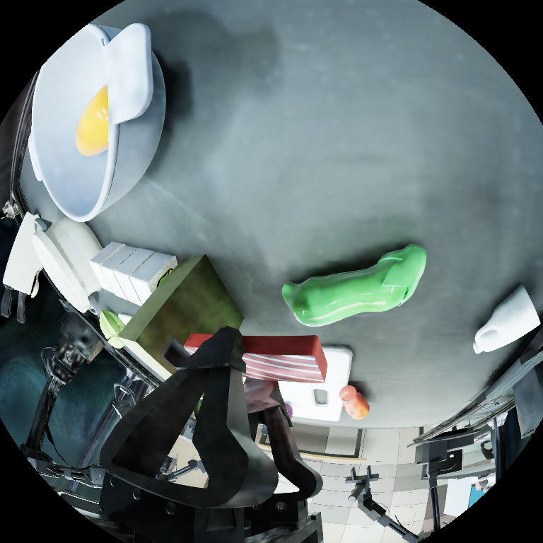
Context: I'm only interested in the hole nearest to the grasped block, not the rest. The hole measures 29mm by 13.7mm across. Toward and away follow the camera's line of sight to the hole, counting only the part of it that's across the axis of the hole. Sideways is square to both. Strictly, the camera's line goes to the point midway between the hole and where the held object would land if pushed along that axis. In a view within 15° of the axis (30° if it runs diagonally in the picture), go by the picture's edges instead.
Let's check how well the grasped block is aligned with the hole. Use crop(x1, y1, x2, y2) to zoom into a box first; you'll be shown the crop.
crop(140, 180, 390, 430)
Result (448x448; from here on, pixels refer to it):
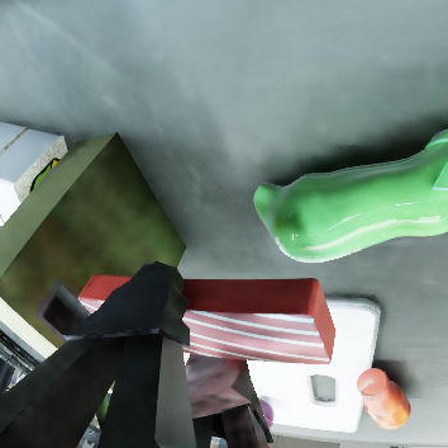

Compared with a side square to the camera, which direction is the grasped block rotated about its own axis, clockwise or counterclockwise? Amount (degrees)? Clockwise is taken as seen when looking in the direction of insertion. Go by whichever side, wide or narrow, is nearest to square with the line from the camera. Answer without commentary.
Clockwise, 31°

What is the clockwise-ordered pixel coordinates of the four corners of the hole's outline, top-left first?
(61, 284), (107, 330), (92, 359), (41, 316)

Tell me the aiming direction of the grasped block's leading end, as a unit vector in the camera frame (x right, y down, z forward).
[-0.89, 0.13, 0.44]

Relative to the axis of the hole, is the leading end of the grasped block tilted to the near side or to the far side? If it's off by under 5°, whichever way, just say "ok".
ok

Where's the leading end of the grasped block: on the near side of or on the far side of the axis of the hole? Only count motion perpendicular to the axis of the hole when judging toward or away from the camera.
Far side

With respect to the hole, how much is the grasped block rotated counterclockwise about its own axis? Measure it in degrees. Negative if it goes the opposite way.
-2

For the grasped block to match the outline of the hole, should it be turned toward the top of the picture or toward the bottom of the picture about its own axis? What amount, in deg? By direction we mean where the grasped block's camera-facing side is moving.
Down, 2°

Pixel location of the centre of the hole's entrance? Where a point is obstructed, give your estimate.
(77, 324)

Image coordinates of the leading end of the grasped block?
(105, 308)

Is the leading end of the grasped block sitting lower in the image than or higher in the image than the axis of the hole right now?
Higher

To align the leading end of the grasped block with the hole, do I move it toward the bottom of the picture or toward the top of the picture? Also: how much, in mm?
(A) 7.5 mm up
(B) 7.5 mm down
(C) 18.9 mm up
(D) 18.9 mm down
B

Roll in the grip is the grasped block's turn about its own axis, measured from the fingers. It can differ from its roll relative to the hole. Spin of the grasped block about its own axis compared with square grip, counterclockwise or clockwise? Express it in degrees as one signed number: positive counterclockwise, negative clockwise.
-1

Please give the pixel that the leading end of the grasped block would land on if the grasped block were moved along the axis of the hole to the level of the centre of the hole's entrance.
(89, 306)

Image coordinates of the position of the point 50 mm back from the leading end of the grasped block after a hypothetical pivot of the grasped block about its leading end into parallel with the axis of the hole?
(233, 324)
